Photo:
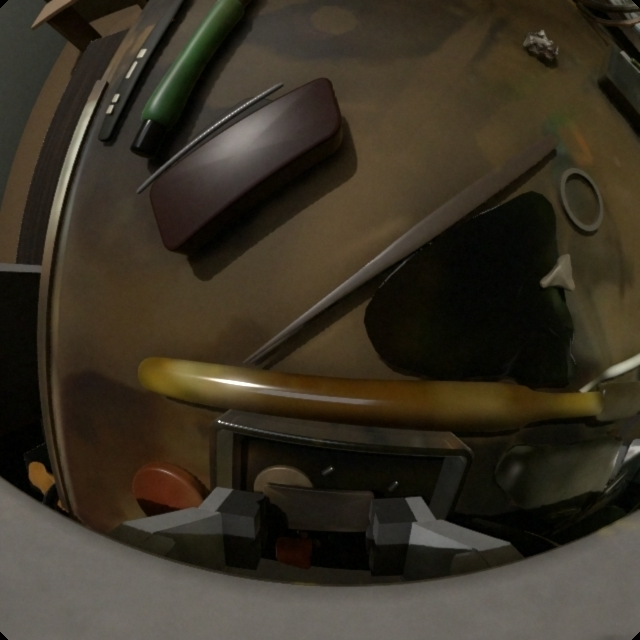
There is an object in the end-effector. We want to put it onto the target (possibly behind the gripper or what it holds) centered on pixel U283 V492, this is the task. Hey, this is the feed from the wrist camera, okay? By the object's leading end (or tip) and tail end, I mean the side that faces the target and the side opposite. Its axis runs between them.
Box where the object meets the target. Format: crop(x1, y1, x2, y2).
crop(220, 360, 430, 570)
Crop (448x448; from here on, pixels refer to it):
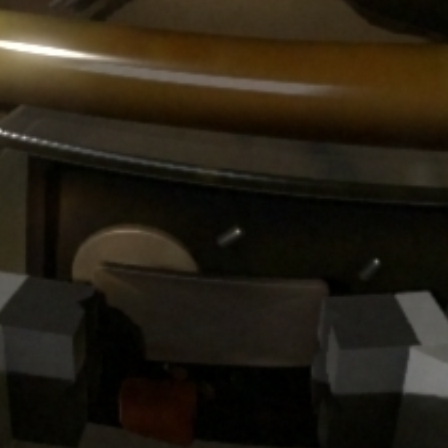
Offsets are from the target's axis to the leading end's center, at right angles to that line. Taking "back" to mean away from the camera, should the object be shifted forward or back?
back
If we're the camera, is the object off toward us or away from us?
toward us
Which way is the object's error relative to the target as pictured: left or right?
Right
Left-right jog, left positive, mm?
11.1 mm
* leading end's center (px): (209, 314)
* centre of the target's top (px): (136, 283)
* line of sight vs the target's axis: 38°
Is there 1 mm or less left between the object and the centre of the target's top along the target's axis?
no
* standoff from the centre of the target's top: 9.6 mm
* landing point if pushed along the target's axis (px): (213, 274)
